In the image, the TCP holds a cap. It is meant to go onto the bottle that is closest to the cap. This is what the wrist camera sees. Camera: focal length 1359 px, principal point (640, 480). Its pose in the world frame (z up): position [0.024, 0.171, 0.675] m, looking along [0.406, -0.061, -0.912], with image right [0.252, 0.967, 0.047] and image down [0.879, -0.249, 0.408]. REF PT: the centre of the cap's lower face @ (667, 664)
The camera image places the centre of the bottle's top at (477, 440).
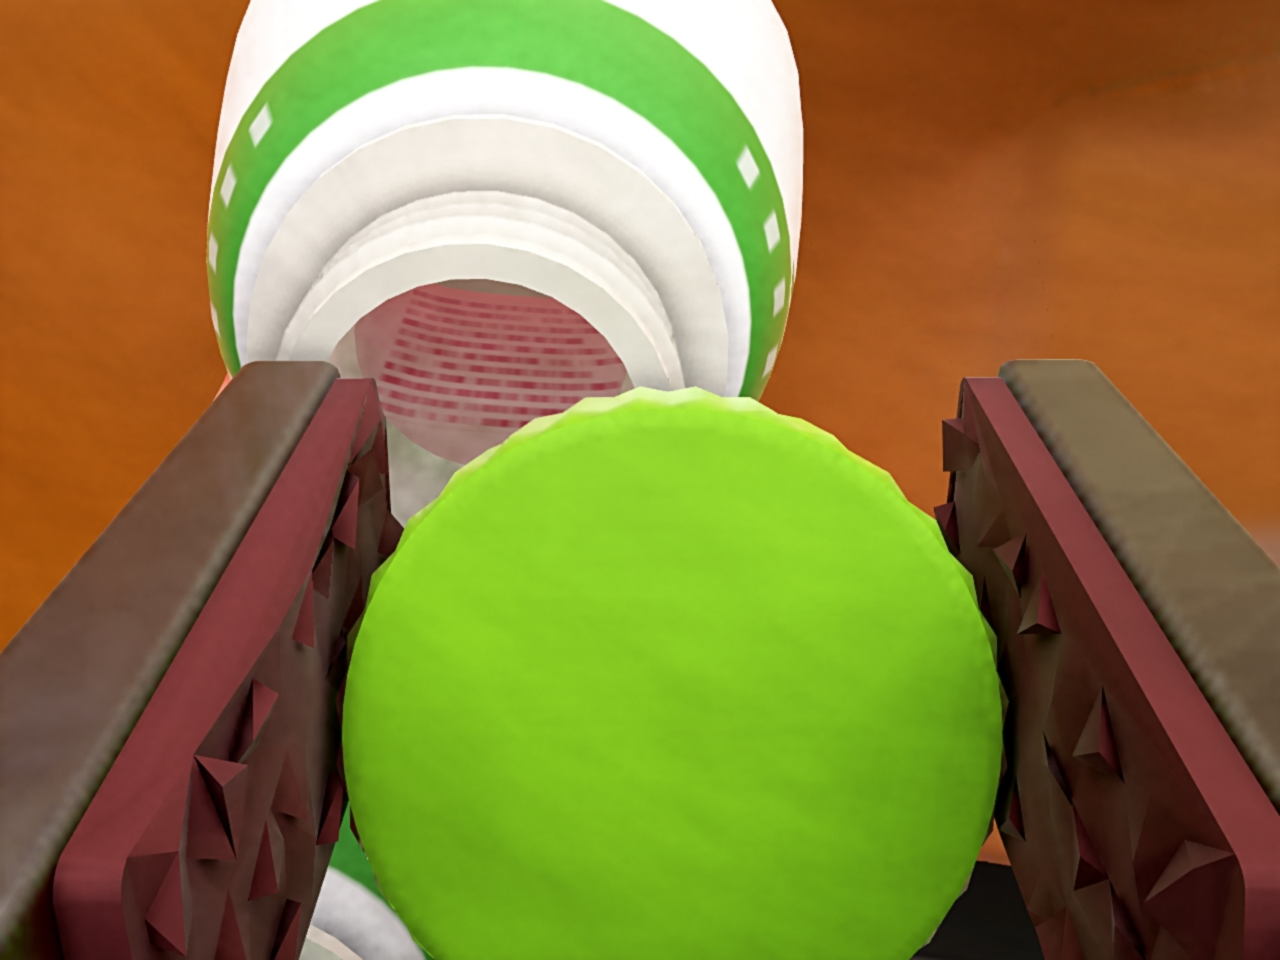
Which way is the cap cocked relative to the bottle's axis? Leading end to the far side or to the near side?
far side

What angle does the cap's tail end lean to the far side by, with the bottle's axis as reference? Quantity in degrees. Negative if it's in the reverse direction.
-20

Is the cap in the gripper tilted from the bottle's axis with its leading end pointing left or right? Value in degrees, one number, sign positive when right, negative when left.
+3

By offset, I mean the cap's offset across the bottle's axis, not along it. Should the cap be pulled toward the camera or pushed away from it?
pulled

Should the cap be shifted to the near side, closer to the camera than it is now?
Yes

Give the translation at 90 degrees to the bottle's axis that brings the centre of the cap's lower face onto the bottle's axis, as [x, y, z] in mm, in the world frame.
[-11.3, -8.4, 0.0]

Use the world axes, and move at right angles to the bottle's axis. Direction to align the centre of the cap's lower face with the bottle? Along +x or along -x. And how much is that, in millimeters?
11.3 mm -x

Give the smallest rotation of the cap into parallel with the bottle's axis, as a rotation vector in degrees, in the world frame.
[2, 20, 0]

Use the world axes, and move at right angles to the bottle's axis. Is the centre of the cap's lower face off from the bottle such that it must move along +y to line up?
no
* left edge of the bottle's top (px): (272, 439)
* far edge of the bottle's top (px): (482, 616)
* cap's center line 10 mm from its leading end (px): (669, 707)
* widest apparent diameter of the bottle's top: 407 px
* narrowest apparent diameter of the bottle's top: 368 px
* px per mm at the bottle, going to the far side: 14.9
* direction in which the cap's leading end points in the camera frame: [0.01, -0.07, 1.00]

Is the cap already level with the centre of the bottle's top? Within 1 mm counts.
no
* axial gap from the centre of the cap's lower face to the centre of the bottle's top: 12.5 mm
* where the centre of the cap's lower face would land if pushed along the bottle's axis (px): (654, 562)
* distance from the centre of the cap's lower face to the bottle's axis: 14.1 mm
